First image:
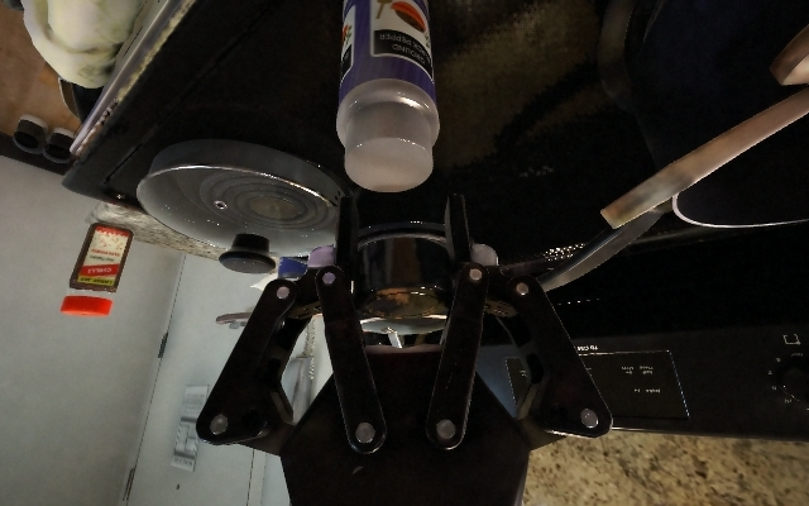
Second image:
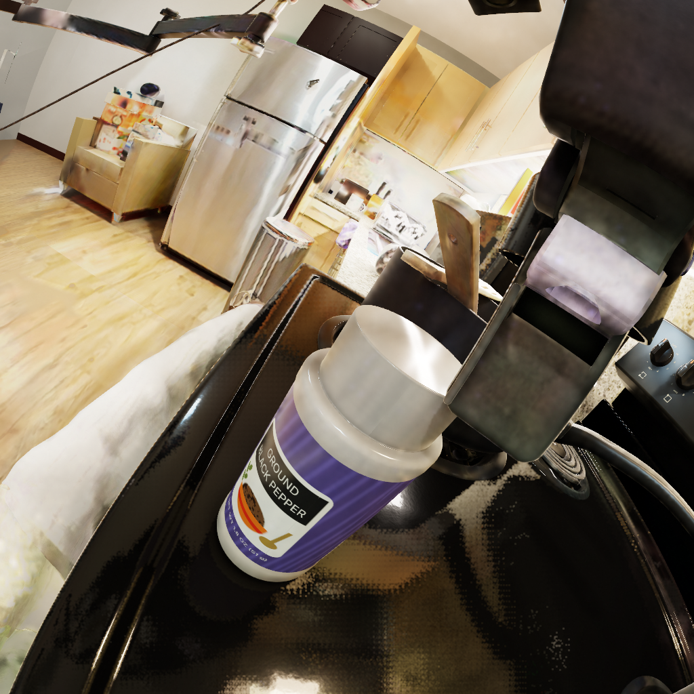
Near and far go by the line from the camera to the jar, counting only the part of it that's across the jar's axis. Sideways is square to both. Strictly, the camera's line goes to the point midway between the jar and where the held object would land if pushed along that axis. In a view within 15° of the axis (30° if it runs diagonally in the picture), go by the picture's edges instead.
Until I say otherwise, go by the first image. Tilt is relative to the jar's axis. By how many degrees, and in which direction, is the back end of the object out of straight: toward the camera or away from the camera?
8°, toward the camera

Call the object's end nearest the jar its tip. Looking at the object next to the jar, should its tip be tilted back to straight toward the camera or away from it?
Its tip should be tilted back toward the camera.

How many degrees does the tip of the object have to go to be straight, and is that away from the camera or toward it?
8°, toward the camera

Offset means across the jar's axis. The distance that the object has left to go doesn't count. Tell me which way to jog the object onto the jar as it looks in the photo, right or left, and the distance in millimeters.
Left, 4.8 millimeters

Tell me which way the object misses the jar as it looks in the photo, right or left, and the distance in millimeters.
Right, 4.8 millimeters

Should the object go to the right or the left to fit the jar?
It should go to the left.

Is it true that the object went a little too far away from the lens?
Yes
